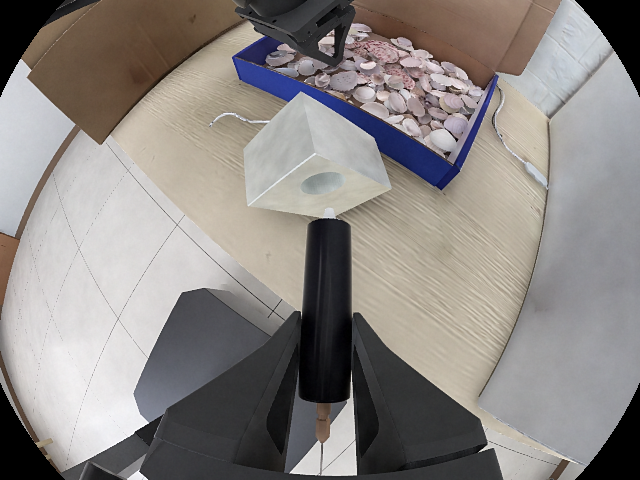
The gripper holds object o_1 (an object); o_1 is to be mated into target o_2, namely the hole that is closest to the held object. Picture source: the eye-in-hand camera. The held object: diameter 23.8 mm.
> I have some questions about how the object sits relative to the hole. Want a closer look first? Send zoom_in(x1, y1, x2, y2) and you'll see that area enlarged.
zoom_in(140, 90, 440, 390)
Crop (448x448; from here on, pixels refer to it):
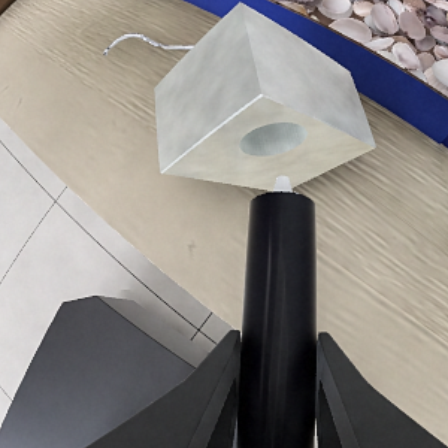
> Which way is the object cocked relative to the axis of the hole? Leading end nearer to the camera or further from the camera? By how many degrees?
11° further
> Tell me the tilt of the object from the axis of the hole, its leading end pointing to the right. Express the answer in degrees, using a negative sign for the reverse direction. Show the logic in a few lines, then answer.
Leading end at [282, 178]
50 mm back along its center line: [279, 314]
If it were straight, that would be at [311, 313]
The difference has a component of 30.0 px to the left
At about 3.01 px/mm, that's 30.0 / 3.01 = 10.0 mm
Its back end leans asin(10.0 / 50) = 12° that way, so its leading end points to the right
=> 12
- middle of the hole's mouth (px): [273, 140]
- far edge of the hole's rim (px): [276, 154]
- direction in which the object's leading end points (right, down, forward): [0.03, -0.91, 0.40]
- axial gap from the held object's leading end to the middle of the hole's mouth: 16.1 mm
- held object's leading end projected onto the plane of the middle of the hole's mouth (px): [274, 140]
